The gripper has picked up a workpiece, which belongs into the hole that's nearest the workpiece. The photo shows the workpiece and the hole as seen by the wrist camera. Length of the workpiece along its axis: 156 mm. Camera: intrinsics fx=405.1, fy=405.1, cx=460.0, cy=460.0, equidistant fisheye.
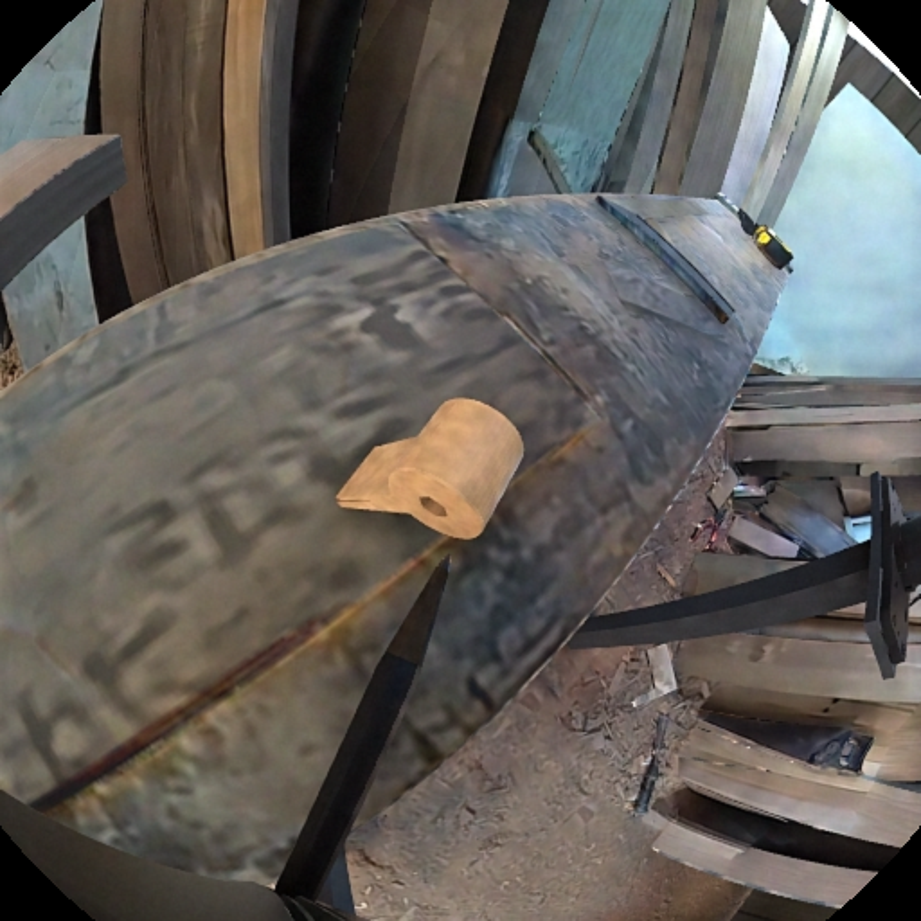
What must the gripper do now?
Tilt the workpiece's back end 7° to the left and 3° toward the viewer, pivoting on its leading end. Move the workpiece 6.9 mm to the left. Then push it straight in.
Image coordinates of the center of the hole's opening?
[433, 507]
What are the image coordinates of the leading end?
[449, 554]
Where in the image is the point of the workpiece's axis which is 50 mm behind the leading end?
[336, 808]
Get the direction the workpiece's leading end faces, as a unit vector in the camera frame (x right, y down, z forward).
[0.36, -0.80, 0.48]
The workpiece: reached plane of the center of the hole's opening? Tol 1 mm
No
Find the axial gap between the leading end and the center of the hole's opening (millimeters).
6.5 mm
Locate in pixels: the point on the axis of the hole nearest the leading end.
[415, 534]
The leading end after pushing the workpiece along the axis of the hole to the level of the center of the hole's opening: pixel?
[465, 525]
